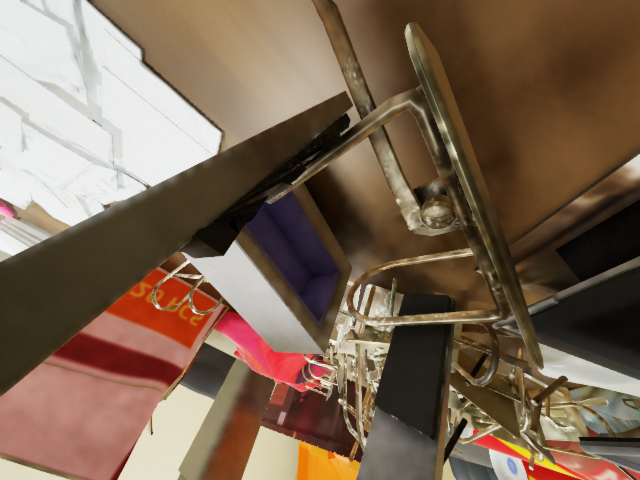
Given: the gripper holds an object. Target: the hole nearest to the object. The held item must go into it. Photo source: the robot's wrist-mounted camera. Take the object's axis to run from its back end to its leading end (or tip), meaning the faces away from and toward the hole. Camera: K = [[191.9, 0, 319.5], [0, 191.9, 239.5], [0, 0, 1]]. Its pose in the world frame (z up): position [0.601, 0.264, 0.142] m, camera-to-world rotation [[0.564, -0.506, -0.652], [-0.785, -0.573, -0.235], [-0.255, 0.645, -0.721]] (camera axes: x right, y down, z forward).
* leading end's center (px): [318, 246]
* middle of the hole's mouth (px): [302, 251]
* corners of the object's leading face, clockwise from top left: [269, 196], [286, 185], [355, 285], [346, 302]
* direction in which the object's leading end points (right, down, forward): [-0.68, 0.24, 0.69]
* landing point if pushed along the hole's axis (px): [292, 254]

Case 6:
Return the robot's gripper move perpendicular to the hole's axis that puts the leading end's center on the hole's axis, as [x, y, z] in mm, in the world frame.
[-1.9, -5.2, -9.1]

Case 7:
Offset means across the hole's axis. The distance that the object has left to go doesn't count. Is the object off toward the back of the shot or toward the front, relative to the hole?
Toward the front

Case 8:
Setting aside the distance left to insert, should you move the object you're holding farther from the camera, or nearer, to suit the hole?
Farther

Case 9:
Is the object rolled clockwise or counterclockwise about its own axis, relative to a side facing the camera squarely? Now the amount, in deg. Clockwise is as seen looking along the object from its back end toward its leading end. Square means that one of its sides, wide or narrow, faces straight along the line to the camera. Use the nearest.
25 degrees counterclockwise

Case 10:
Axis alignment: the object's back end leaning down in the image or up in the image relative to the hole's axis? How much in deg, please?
0 degrees

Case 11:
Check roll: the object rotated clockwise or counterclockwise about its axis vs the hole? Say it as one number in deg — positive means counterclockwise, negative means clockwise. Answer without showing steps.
-1

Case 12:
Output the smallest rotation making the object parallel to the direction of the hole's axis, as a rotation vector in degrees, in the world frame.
[3, 9, -6]

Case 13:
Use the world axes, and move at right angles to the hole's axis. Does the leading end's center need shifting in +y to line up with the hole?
no

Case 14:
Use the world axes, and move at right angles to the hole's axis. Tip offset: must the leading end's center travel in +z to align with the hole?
no

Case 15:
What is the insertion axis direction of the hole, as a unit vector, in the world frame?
[-0.94, 0.35, 0.00]

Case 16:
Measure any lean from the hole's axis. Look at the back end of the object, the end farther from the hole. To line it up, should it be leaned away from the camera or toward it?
Away

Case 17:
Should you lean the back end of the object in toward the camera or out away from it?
away
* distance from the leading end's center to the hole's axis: 10.6 mm
